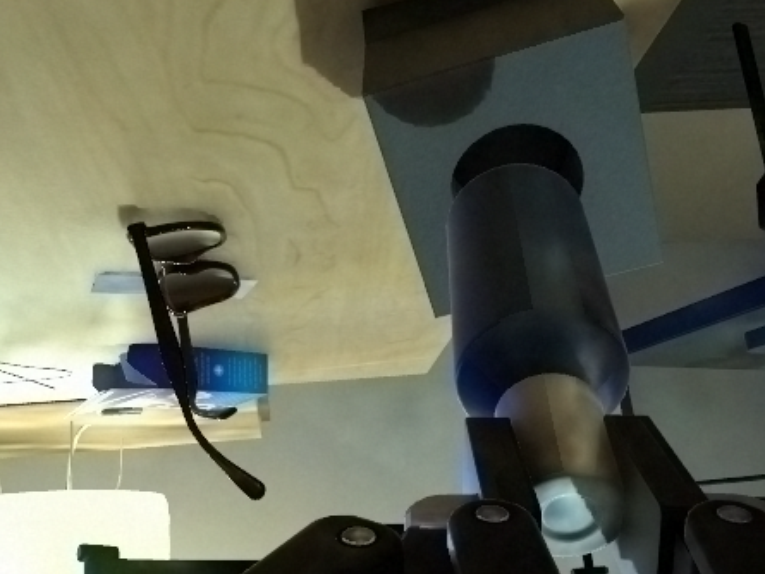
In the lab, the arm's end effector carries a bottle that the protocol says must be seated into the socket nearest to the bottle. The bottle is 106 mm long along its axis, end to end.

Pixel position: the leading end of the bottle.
[513, 220]

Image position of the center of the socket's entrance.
[516, 184]

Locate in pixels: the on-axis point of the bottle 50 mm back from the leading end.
[537, 329]

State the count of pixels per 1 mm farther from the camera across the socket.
3.0

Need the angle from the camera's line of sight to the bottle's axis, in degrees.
29 deg

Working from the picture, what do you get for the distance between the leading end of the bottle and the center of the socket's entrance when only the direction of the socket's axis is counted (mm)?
31.4 mm

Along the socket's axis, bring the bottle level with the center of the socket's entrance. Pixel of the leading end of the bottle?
[501, 170]

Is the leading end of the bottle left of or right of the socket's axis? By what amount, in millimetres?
Left, 3.3 mm

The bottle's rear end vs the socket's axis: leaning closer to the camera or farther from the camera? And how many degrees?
Farther, 1 deg

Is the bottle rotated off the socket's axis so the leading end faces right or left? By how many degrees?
Right, 1 deg

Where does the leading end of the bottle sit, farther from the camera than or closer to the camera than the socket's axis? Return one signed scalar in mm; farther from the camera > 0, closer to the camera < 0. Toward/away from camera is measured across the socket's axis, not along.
-5.8

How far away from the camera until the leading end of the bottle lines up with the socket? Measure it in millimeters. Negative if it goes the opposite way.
5.8
